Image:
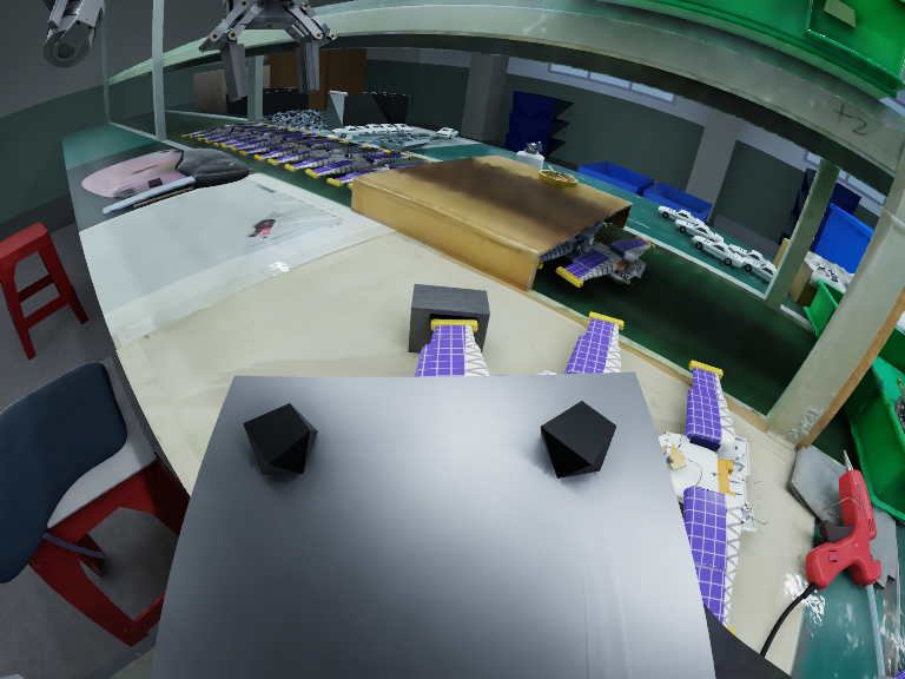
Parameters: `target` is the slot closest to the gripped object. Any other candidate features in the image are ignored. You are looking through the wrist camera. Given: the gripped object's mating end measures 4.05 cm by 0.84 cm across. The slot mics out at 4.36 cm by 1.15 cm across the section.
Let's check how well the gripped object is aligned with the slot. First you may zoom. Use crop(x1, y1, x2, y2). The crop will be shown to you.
crop(400, 280, 550, 430)
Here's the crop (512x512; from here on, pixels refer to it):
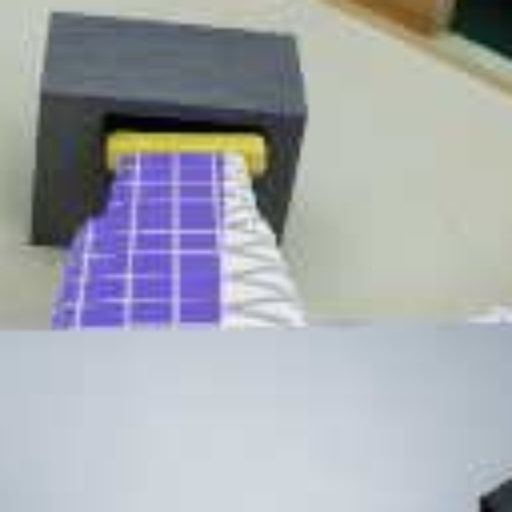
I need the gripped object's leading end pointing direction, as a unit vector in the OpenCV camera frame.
[0.00, -0.41, 0.91]
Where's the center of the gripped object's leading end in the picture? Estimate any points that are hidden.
(185, 146)
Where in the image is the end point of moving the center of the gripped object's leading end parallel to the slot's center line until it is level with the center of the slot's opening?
(185, 140)
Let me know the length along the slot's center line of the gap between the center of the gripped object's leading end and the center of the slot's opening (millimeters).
2.9
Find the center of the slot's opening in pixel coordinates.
(183, 137)
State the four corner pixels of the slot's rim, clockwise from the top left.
(103, 112), (269, 127), (262, 163), (99, 148)
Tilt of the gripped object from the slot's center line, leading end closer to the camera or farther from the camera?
farther
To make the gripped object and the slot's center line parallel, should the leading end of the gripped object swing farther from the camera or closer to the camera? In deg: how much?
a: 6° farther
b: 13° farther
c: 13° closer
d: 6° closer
c
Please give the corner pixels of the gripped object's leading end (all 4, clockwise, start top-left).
(109, 130), (263, 133), (262, 162), (108, 159)
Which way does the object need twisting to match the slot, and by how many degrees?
Clockwise, 5°
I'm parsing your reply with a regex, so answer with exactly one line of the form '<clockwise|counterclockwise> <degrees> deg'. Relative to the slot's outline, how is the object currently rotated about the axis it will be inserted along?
counterclockwise 5 deg
